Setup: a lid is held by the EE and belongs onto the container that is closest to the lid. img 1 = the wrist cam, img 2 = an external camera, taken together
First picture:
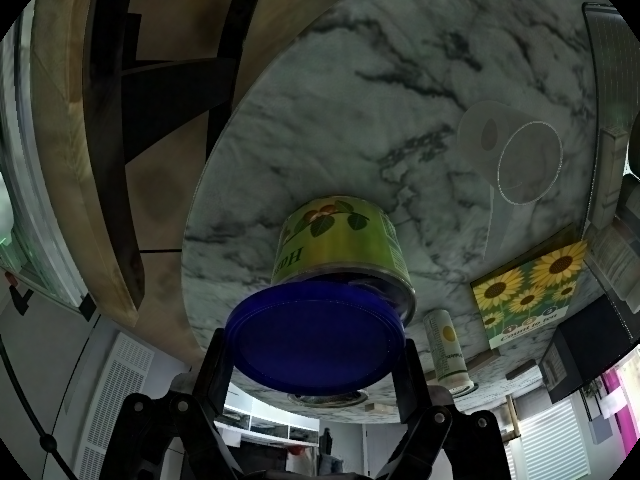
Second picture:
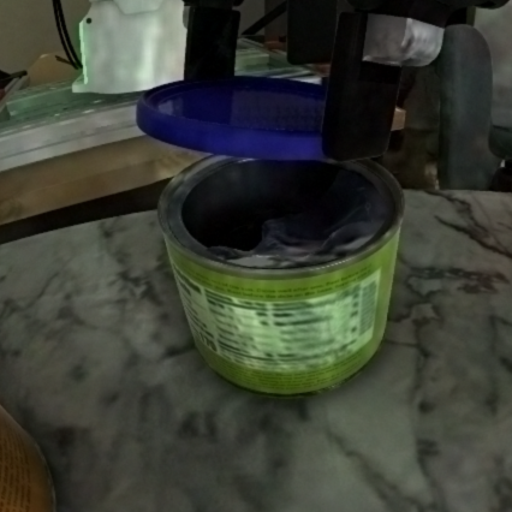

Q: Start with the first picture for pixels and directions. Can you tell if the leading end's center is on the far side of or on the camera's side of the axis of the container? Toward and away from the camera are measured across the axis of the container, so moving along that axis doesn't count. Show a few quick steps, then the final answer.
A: The first picture: leading end at [313, 347], container at [341, 319]
The second picture: leading end at [263, 118], container at [280, 189]
Let g be the gap along the axis, d the offset away from the first picture's camera, and s the offset to the right in the first picture
s ≈ -14.5 mm
In the first picture it looks 13.4 mm out along the axis: 0.84 g + 0.54 d + 0.03 s = 13.4
In the second picture it looks 24.9 mm out along the axis: 0.87 g - 0.33 d - 0.37 s = 24.9
Solving: g = 20.2 mm, d = -5.9 mm
=> Camera's side

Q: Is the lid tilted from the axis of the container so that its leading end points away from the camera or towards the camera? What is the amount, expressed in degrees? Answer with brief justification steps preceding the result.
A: If it were straight, the lid would be seen about 63° from end-on
It's seen about 55° from end-on
Its tail end leans 63 - 55 = 8° towards the camera, so its leading end points away from the camera
=> Away, 8 degrees

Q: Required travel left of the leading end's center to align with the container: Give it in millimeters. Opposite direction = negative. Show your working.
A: Leading end at [313, 347], container at [341, 319]
Gap along the axis ≈ 20.3 mm
Pushed straight on, it lands at [314, 313]
Its miss has a component of 27.0 px left
Scale that way ≈ 1.86 px/mm
Offset = 27.0 / 1.86 = 14.5 mm
=> -14.5
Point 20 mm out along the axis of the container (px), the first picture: [343, 351]
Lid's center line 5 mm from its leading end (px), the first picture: [313, 356]
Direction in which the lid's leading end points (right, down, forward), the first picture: [0.01, -0.52, 0.85]
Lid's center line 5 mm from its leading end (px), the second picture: [264, 104]
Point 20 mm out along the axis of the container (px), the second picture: [278, 133]
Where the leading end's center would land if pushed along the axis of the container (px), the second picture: [265, 170]

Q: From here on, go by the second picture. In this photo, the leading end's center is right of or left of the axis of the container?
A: Left
